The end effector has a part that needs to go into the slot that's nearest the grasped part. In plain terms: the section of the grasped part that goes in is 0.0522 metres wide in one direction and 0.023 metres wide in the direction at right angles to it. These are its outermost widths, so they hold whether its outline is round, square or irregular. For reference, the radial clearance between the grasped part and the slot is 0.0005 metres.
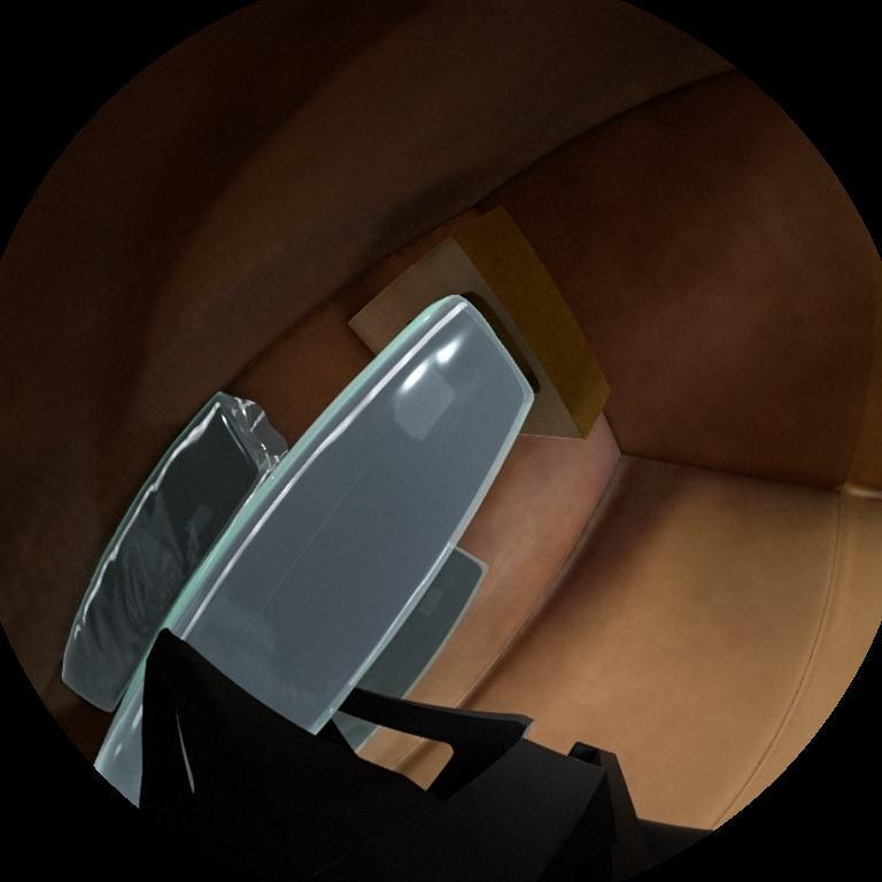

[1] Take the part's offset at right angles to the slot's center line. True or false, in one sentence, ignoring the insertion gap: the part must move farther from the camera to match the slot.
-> True, it must move farther from the camera.

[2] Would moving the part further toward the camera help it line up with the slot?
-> No

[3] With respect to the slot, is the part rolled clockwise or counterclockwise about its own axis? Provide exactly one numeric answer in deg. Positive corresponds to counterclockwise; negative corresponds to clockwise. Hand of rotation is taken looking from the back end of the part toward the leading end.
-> 0

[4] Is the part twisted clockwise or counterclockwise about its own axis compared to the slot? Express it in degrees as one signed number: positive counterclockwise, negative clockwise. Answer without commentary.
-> 0

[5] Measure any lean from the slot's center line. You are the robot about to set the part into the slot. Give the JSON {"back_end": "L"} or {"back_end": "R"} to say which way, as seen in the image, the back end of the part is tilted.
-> {"back_end": "R"}

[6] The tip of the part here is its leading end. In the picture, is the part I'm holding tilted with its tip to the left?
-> Yes

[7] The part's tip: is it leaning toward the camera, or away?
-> away

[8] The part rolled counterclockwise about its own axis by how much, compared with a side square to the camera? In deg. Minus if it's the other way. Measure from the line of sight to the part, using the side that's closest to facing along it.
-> -24

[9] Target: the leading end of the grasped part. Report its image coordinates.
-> (485, 354)

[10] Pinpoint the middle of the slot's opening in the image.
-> (495, 347)

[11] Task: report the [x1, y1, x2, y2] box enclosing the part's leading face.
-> [428, 294, 533, 404]

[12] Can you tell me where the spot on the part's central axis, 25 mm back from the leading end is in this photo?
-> (448, 401)

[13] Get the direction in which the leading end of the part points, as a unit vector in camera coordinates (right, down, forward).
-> [0.56, -0.75, 0.35]

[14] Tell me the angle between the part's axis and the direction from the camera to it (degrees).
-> 53°

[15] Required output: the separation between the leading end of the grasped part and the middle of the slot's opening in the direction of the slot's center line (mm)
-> 13.5 mm
